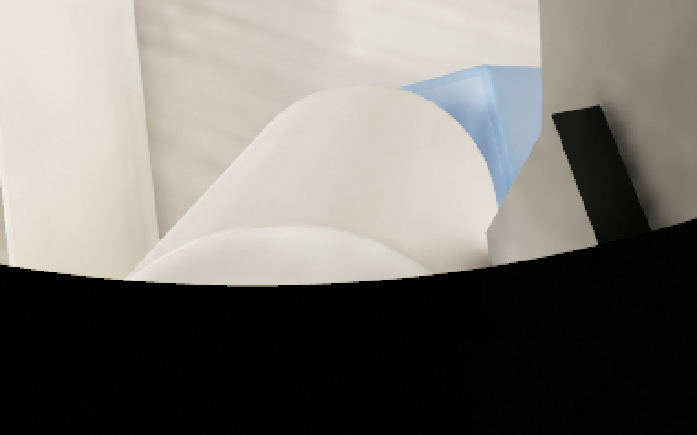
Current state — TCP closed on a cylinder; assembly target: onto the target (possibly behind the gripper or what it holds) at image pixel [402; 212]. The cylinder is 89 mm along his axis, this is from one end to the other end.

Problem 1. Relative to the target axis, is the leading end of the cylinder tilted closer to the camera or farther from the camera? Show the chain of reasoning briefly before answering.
Leading end at (364, 213)
30 mm back along its center line: (348, 267)
If it were straight, that would be at (222, 232)
The difference has a component of 105.3 px closer to the camera
At about 9.13 px/mm, that's 105.3 / 9.13 = 11.5 mm
Its tail end leans asin(11.5 / 30) = 23° that way, so its leading end points farther from the camera
Final answer: Farther
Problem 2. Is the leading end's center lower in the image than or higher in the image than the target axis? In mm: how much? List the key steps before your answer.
Leading end at (364, 213), target at (402, 212)
Gap along the axis ≈ 9.9 mm
Pushed straight on, it lands at (403, 208)
Its miss has a component of 3.9 px up in the image
Scale that way ≈ 8.6 px/mm
Offset = 3.9 / 8.6 = 0.5 mm
Final answer: Higher, 0.5 mm
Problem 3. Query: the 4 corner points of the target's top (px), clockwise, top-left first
(270, 121), (488, 60), (546, 311), (320, 355)
